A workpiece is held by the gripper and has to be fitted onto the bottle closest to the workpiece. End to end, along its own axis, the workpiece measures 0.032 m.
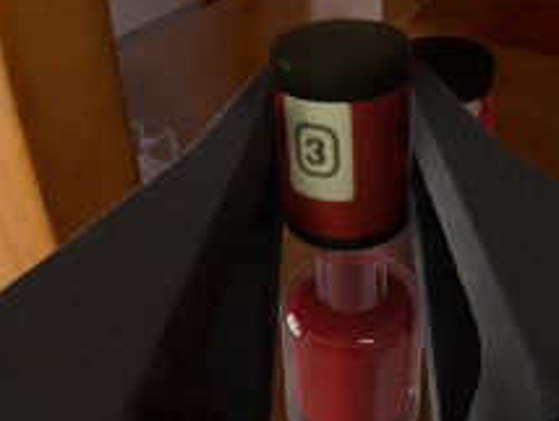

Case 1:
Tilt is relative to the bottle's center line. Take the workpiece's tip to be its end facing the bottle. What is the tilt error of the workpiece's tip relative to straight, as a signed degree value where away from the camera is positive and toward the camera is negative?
-5°
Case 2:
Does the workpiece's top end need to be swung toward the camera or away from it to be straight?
The top end needs to be swung toward the camera.
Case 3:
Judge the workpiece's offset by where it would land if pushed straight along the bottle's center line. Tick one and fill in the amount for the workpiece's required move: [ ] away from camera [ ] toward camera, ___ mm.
Away from camera, 1.8 mm
